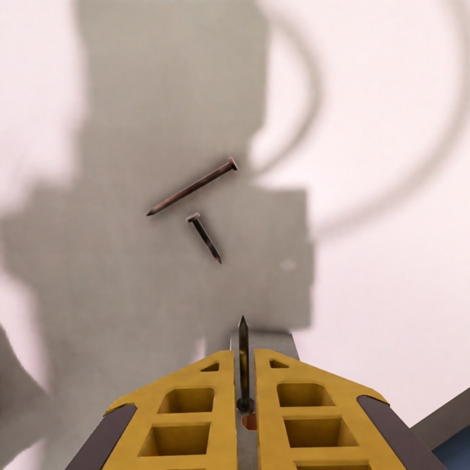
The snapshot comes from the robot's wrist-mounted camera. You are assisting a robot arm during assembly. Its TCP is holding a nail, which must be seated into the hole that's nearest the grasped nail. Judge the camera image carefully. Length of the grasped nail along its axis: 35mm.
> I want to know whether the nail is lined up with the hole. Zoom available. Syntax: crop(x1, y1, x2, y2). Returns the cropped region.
crop(140, 290, 320, 470)
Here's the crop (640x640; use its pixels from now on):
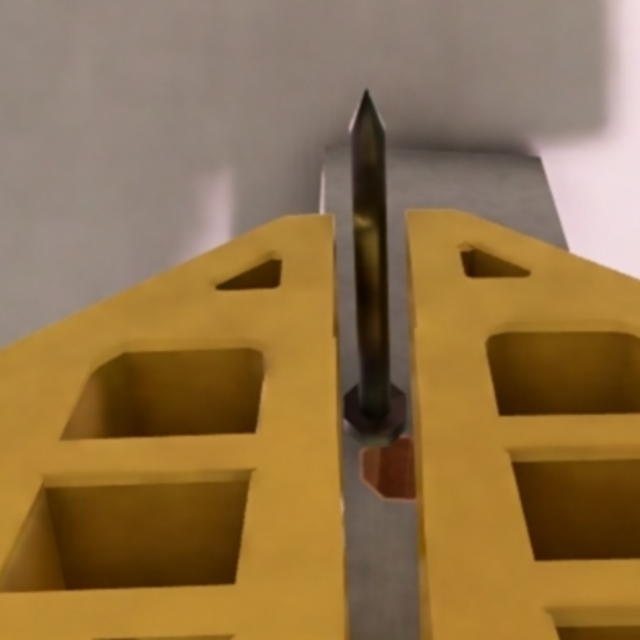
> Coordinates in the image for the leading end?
[375, 418]
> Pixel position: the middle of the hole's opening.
[397, 467]
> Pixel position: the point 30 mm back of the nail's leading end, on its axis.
[367, 139]
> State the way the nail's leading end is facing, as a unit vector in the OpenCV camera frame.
[0.03, 0.94, 0.35]
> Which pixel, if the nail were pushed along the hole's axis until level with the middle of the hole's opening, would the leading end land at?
[369, 482]
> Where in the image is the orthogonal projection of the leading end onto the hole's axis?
[403, 403]
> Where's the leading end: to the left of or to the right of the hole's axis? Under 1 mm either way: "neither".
left
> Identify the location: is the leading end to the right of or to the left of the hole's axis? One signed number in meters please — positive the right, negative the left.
-0.0024
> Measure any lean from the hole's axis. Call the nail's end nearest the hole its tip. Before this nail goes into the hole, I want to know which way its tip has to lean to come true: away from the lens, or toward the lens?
Toward the lens
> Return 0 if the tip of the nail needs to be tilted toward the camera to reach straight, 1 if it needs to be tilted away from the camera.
0
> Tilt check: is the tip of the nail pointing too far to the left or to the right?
right
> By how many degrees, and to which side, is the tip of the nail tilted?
5° to the right
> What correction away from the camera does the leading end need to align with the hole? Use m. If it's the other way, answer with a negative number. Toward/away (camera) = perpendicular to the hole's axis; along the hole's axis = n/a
0.0020
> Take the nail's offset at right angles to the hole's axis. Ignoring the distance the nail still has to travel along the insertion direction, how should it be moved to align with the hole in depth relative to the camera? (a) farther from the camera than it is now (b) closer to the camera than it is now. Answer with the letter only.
a
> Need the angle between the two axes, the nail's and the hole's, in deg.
7°
